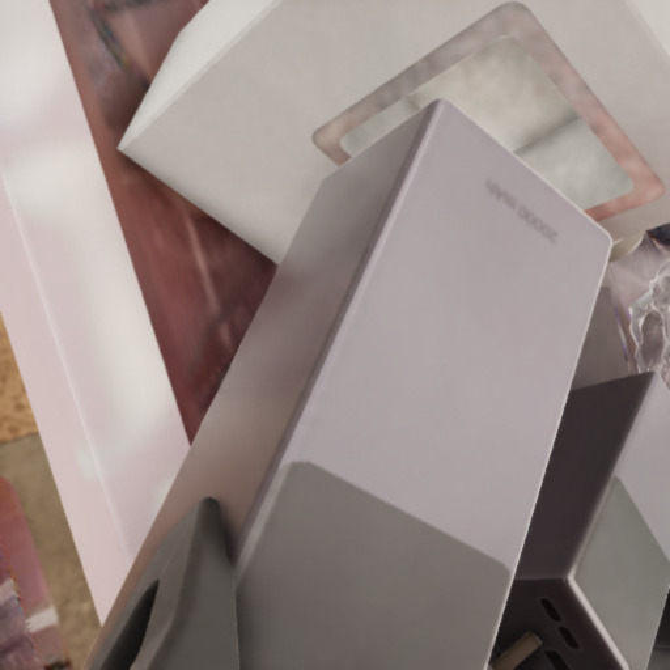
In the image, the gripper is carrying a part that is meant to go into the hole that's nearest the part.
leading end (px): [459, 203]
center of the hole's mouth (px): [482, 164]
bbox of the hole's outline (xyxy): [334, 29, 639, 257]
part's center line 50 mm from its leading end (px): [382, 396]
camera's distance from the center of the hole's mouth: 18.6 cm
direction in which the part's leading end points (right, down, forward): [0.38, -0.86, 0.34]
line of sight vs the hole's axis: 45°
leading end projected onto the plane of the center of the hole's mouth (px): [471, 134]
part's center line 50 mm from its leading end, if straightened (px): [424, 395]
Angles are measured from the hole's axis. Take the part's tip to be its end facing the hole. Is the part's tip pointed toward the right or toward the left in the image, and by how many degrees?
Toward the right, 10°
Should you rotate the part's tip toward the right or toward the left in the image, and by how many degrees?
Toward the left, 10°
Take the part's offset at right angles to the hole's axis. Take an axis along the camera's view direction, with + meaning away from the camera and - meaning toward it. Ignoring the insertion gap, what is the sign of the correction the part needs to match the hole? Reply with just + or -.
+
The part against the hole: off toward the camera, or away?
toward the camera
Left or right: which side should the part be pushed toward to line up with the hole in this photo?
right
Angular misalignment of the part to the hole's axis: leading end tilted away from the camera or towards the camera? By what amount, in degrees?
towards, 8°
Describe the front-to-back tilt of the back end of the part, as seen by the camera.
Leaning away from the camera
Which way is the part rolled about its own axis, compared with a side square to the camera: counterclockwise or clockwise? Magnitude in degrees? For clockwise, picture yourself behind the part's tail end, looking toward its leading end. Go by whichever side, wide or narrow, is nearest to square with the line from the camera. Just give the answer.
clockwise, 28°
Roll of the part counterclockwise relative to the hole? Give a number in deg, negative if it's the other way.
+10
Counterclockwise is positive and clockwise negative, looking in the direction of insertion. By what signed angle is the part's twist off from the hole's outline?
+10°
